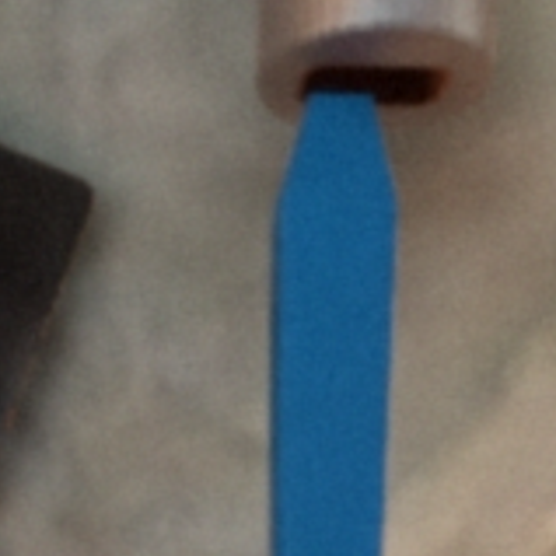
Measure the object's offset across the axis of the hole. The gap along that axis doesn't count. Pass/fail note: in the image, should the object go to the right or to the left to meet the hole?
To the right
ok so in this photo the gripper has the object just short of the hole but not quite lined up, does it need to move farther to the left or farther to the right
farther to the right
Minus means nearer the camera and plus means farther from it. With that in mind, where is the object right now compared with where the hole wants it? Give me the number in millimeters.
-2.2 mm
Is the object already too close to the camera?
Yes
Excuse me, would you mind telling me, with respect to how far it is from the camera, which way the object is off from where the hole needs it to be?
Too near the camera
